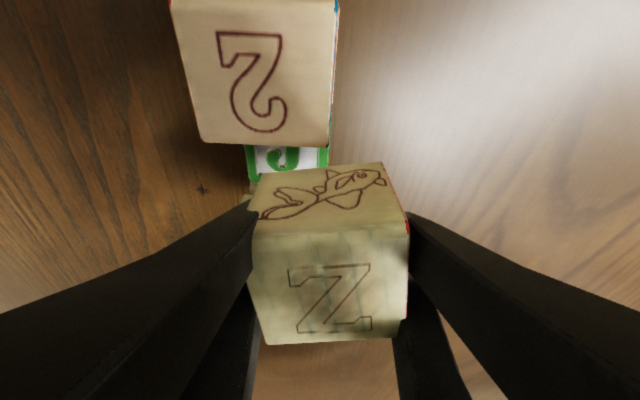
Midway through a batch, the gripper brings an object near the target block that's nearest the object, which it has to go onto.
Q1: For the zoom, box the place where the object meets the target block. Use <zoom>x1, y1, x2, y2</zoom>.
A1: <zoom>170, 10, 480, 320</zoom>
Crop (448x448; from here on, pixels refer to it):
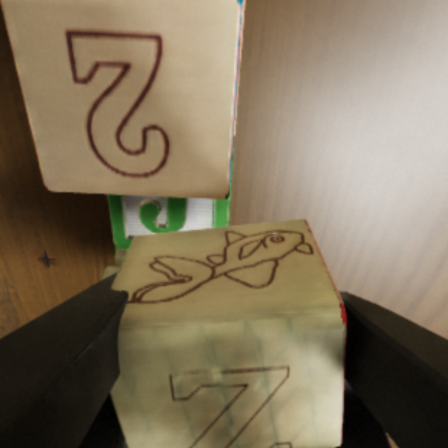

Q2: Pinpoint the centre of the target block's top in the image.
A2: x=168, y=203

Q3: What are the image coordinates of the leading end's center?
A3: x=227, y=294

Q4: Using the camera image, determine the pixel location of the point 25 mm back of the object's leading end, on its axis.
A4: x=228, y=388

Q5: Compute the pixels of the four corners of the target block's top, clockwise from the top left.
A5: x=98, y=140, x=235, y=147, x=226, y=256, x=113, y=250

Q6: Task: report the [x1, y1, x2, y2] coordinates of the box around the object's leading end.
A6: [135, 215, 307, 359]

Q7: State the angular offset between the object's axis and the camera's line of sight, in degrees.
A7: 32°

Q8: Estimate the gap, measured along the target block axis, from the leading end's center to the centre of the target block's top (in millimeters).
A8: 30.6 mm

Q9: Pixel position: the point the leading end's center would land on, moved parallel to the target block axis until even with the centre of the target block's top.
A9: x=228, y=212

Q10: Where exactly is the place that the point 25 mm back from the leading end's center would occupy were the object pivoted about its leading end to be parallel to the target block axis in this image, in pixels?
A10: x=227, y=408

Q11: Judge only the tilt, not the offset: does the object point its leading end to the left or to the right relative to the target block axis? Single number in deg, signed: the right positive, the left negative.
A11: +1

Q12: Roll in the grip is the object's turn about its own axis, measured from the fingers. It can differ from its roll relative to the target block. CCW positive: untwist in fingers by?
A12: -9°

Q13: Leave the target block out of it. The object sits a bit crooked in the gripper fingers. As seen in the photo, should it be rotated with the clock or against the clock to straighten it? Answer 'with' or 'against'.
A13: with

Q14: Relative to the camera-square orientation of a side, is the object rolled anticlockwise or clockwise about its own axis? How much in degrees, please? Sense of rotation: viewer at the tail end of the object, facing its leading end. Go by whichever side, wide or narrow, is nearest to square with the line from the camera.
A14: Anticlockwise, 5°

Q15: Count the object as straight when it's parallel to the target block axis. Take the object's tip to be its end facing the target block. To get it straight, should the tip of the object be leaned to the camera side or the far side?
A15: Lean it 10° to the camera side.

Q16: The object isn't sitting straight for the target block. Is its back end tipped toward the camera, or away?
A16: Toward

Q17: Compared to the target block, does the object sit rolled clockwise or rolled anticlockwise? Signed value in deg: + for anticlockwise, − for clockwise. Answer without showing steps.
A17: +9

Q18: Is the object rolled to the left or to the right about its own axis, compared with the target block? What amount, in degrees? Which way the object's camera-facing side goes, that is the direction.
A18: Left, 9°
